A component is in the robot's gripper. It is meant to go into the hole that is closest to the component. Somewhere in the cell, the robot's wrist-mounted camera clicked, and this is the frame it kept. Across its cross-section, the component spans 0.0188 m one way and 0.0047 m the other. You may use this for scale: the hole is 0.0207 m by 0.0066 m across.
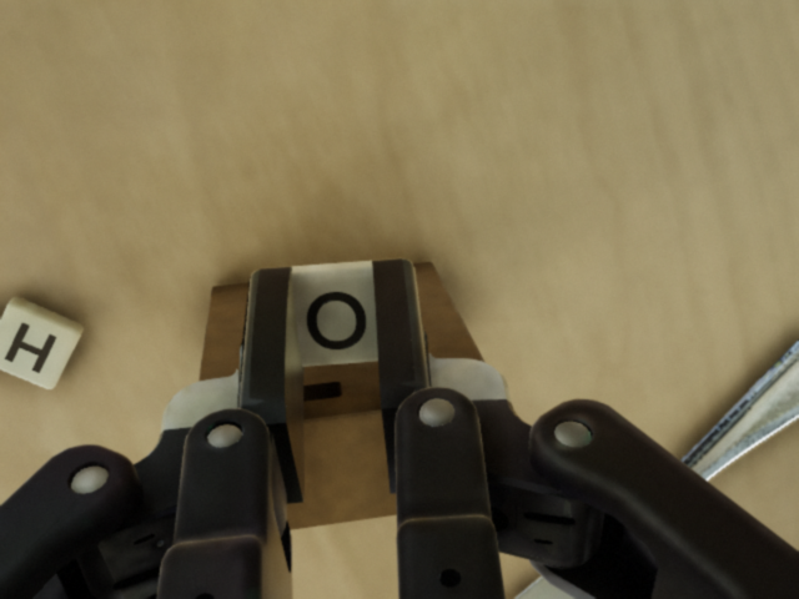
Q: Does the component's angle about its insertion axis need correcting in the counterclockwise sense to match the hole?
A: Yes.
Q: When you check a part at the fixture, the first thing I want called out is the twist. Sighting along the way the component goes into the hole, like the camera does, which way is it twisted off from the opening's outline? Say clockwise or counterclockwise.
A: clockwise
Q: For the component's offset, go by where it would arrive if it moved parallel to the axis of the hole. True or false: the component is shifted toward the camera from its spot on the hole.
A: True
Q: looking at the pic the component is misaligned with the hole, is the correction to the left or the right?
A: to the left
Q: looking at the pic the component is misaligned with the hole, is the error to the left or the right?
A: to the right
